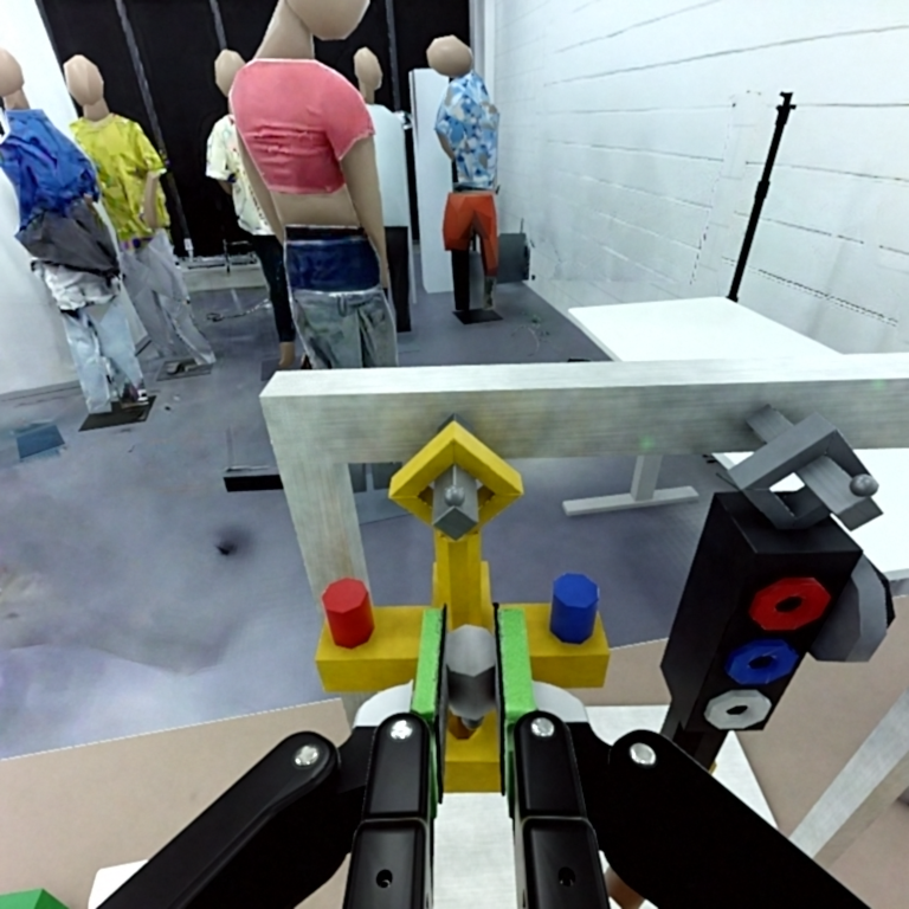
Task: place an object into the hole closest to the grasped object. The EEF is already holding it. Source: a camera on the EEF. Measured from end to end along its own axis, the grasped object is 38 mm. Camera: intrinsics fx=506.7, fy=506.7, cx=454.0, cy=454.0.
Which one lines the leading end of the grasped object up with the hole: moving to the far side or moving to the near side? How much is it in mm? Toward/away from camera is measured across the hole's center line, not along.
far side, 3 mm

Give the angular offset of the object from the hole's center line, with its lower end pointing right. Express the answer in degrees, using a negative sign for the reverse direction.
1

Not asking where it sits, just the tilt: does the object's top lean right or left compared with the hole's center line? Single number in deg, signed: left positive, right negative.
1

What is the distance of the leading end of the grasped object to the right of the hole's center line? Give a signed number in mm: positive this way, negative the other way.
3

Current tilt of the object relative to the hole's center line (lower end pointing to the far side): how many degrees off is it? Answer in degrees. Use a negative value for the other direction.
-1
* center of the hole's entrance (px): (462,722)
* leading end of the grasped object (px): (473,725)
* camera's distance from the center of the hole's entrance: 18.6 cm
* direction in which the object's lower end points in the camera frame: [0.04, 0.84, 0.53]
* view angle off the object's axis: 30°
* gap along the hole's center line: 3 mm
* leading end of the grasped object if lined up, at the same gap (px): (462,717)
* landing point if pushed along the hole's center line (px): (473,730)
